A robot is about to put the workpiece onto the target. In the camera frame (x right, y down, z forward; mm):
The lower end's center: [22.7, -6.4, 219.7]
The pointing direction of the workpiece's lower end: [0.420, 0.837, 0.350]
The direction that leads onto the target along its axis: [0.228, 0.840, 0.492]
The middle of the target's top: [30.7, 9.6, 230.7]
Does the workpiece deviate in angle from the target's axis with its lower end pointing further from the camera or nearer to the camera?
nearer
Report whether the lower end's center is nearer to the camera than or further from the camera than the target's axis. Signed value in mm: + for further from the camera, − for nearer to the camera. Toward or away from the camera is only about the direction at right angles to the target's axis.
-1
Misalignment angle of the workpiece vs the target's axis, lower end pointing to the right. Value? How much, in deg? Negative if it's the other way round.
12
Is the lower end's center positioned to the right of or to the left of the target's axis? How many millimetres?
3 mm left
